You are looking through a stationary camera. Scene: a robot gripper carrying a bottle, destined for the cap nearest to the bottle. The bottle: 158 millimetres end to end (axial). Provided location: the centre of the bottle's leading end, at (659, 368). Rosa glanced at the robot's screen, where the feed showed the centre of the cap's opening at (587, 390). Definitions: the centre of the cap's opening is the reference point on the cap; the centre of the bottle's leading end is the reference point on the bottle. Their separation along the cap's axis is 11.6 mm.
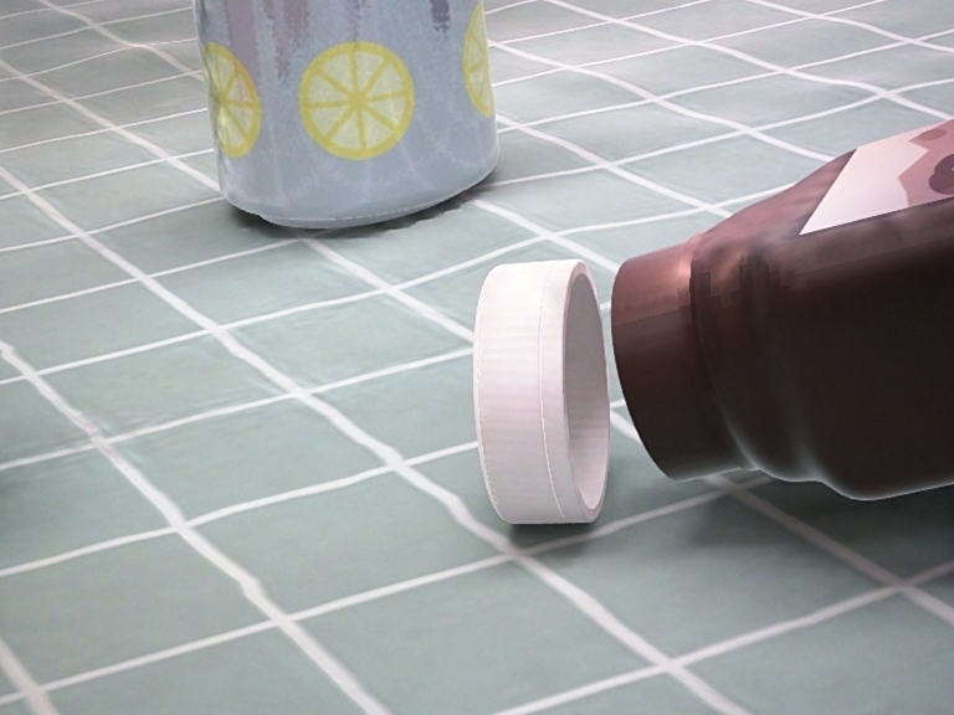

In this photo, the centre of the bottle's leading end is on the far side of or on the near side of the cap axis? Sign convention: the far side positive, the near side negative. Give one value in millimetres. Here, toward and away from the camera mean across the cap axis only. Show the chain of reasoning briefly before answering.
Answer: Leading end at (659, 368), cap at (587, 390)
Gap along the axis ≈ 11.6 mm
Pushed straight in, it lands at (585, 371)
Its miss has a component of 0.8 px to the near side
Scale that way ≈ 1.16 px/mm
Offset = 0.8 / 1.16 = 0.7 mm
Answer: -0.7
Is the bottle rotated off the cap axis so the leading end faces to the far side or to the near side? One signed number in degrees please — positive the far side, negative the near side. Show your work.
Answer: If it were straight, the bottle would be seen about 81° from end-on
It's seen about 69° from end-on
Its tail end leans 81 - 69 = 12° to the near side, so its leading end points to the far side
Answer: 12
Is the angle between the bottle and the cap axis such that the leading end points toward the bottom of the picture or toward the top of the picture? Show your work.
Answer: Leading end at (659, 368)
30 mm back along its center line: (843, 325)
If it were straight, that would be at (855, 360)
The difference has a component of 35.2 px toward the top of the picture
At about 6.66 px/mm, that's 35.2 / 6.66 = 5.3 mm
Its tail end leans asin(5.3 / 30) = 10° that way, so its leading end points toward the bottom of the picture
Answer: Down
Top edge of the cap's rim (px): (582, 271)
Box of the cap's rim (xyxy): [564, 272, 607, 509]
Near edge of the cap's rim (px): (564, 392)
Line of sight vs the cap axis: 80°
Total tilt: 16°
